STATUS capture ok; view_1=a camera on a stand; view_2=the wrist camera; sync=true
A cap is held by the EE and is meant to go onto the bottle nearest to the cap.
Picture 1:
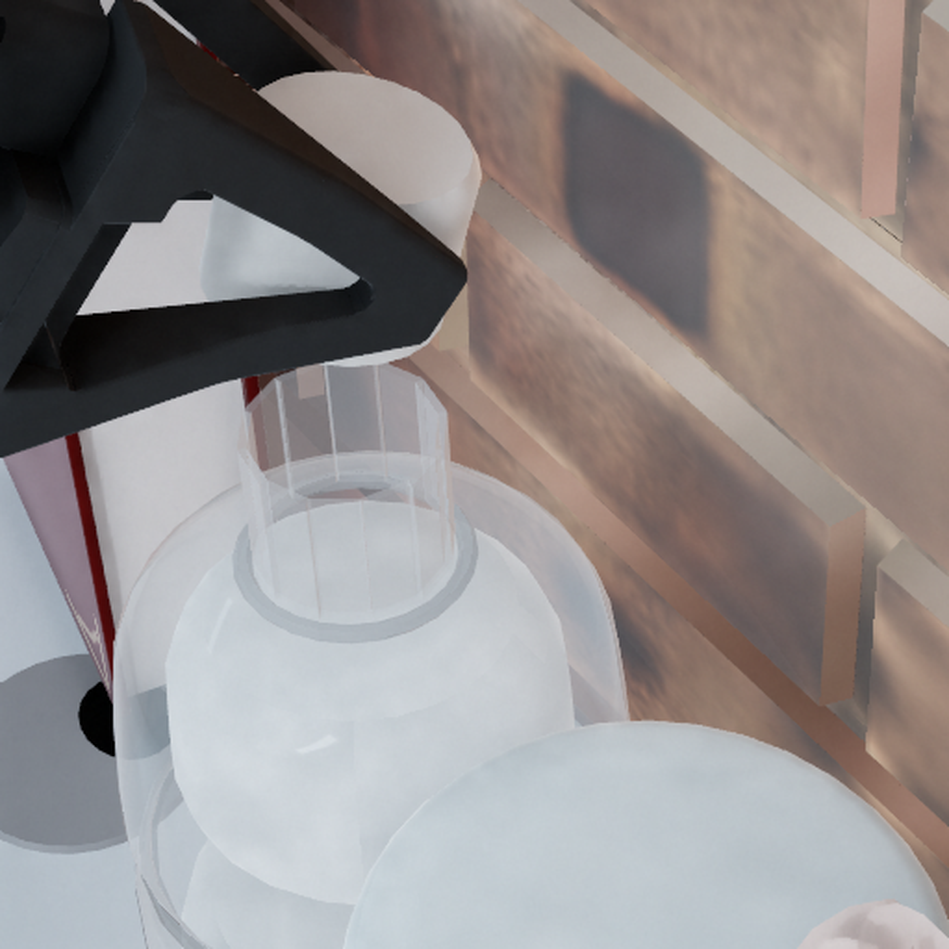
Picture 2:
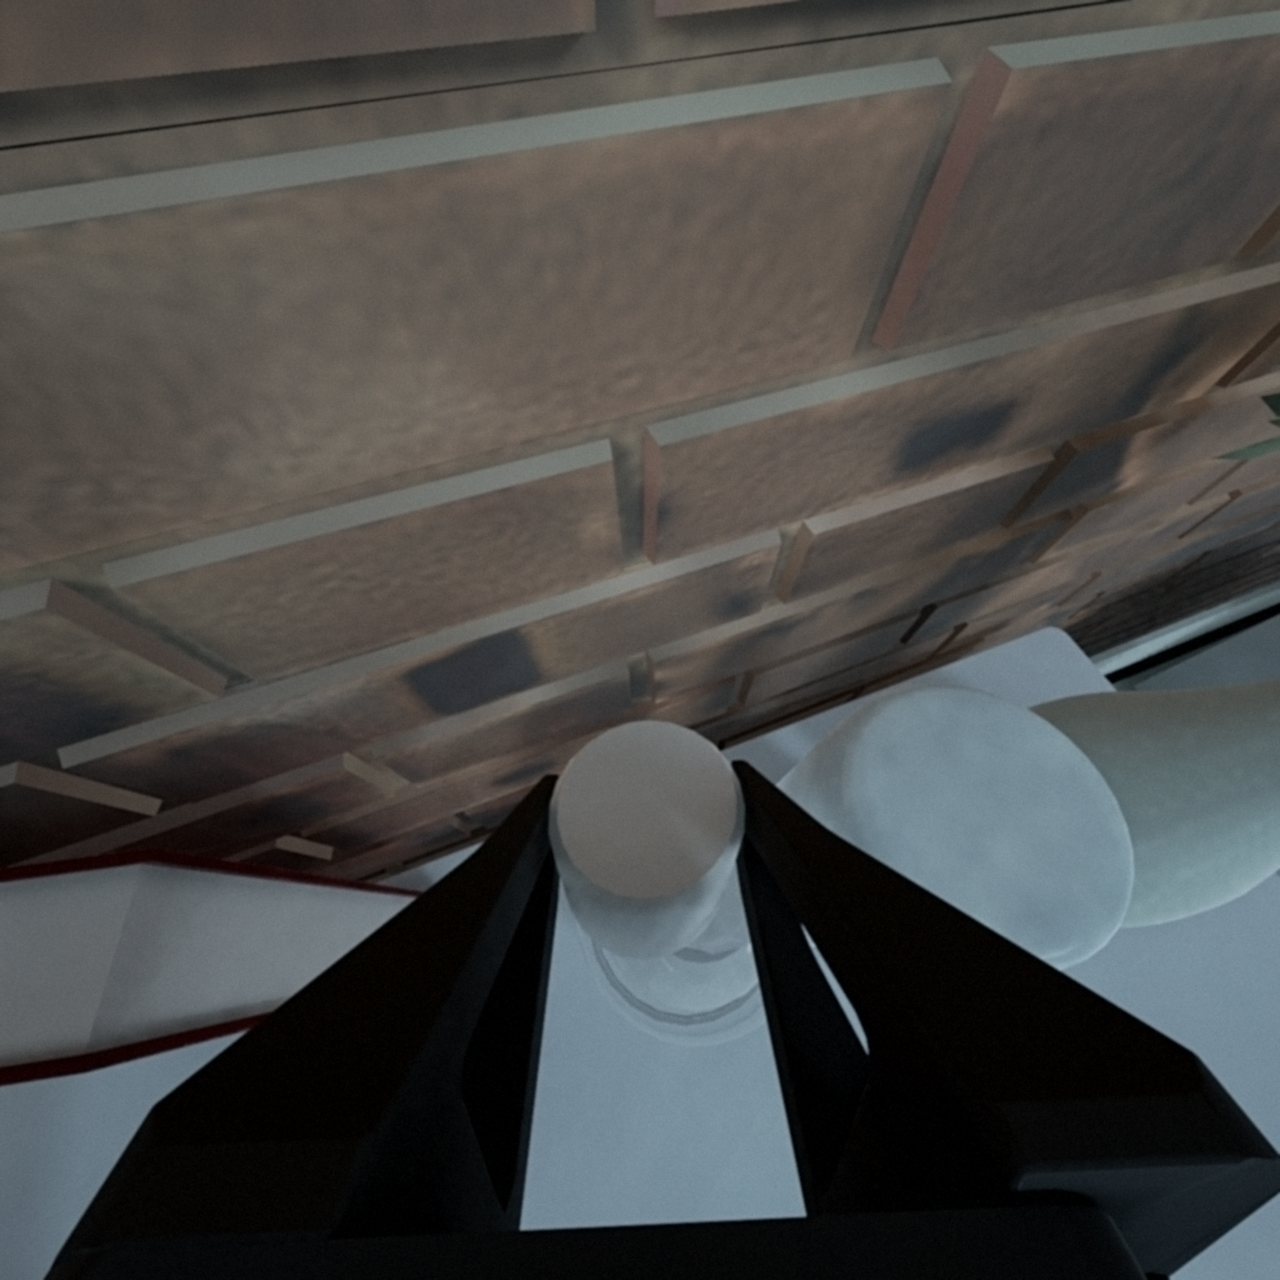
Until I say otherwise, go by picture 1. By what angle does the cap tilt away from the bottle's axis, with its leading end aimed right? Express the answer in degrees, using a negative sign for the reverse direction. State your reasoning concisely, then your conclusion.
Leading end at (322, 288)
20 mm back along its center line: (345, 185)
If it were straight, that would be at (312, 188)
The difference has a component of 33.4 px right
At about 6.77 px/mm, that's 33.4 / 6.77 = 4.9 mm
Its tail end leans asin(4.9 / 20) = 14° that way, so its leading end points left
=> -14

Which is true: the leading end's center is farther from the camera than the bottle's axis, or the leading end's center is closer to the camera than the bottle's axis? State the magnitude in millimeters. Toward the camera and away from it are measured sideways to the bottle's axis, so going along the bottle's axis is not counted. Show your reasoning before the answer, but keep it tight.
Leading end at (322, 288), bottle at (342, 430)
Gap along the axis ≈ 14.7 mm
Pushed straight on, it lands at (330, 358)
Its miss has a component of 72.2 px farther from the camera
Scale that way ≈ 4.52 px/mm
Offset = 72.2 / 4.52 = 16.0 mm
=> farther, 16.0 mm

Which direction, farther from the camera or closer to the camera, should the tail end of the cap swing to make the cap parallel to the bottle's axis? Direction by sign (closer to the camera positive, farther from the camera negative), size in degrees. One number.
2
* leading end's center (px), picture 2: (646, 861)
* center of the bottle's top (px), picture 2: (711, 876)
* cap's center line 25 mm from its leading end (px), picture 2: (646, 810)
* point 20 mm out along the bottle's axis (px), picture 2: (722, 868)
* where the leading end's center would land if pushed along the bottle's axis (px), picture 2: (645, 867)

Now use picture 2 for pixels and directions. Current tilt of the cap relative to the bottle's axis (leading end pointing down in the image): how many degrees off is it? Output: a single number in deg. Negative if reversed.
14

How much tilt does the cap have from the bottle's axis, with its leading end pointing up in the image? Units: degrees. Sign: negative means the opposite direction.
-14
